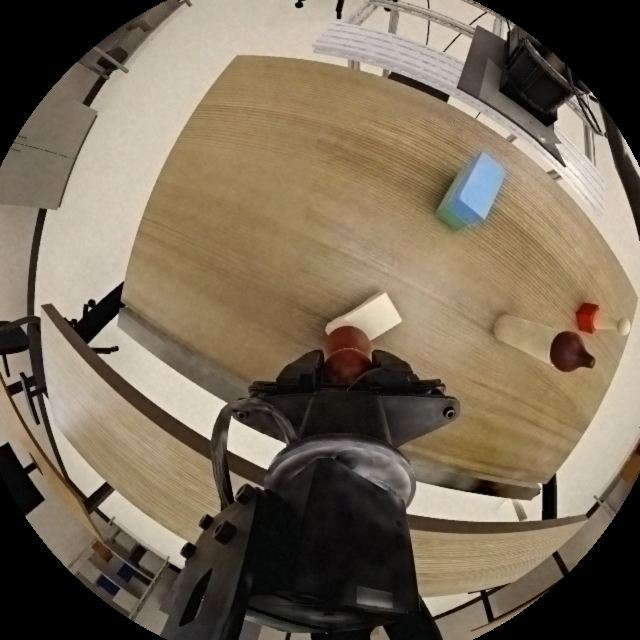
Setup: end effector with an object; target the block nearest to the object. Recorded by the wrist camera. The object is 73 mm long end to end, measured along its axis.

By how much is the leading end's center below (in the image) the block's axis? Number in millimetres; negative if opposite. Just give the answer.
+18
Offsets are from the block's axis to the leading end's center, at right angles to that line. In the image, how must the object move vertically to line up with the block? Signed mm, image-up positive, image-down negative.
+18 mm
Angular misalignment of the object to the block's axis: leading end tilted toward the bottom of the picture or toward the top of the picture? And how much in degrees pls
0.2 deg down
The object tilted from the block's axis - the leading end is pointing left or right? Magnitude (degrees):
0.6 deg left
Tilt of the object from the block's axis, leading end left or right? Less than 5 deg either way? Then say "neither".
neither
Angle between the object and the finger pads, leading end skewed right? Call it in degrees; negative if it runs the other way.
-0.7
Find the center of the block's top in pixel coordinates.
(363, 325)
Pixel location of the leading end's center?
(347, 348)
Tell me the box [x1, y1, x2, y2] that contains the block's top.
[324, 291, 402, 357]
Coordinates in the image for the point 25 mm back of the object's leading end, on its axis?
(347, 357)
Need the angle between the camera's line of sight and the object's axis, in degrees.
16.1
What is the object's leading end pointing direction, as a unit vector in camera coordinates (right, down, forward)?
[0.10, -0.16, 0.98]
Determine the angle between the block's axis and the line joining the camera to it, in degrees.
11.6
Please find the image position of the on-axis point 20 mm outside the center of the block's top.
(365, 330)
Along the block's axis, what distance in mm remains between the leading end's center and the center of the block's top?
Unclear from nearly end-on: roughly 0 to 17 mm. A side view would settle it.
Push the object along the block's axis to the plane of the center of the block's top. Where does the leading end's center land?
(347, 345)
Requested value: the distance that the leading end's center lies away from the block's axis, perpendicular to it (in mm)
22
